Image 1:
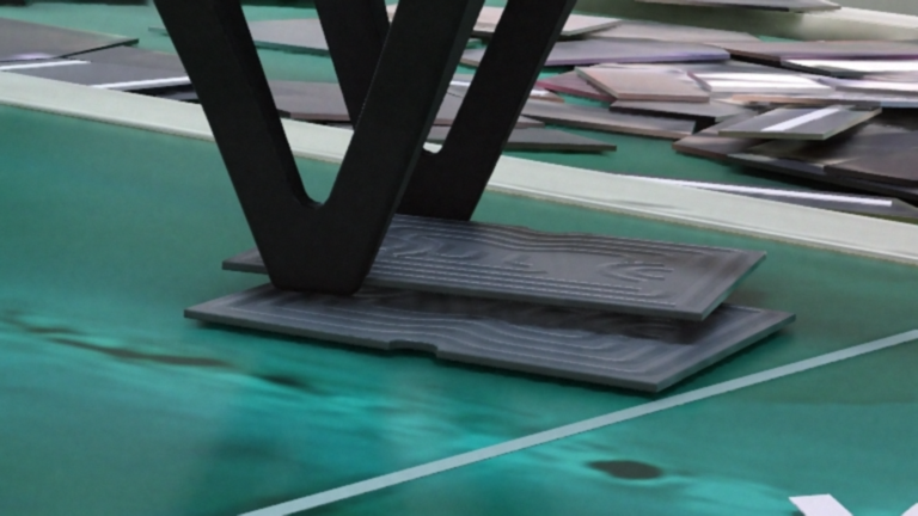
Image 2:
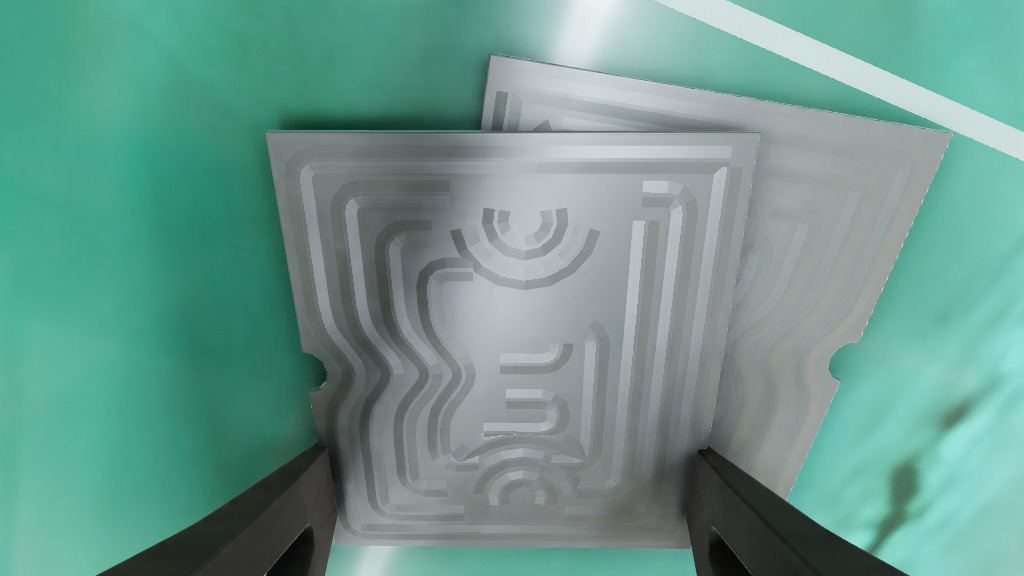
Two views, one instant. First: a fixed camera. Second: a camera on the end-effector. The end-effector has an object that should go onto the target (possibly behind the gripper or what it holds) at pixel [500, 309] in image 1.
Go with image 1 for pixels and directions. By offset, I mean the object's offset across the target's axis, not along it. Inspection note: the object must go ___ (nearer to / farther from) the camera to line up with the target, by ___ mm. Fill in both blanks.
Nearer to, 25 mm

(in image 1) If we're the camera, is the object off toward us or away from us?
away from us
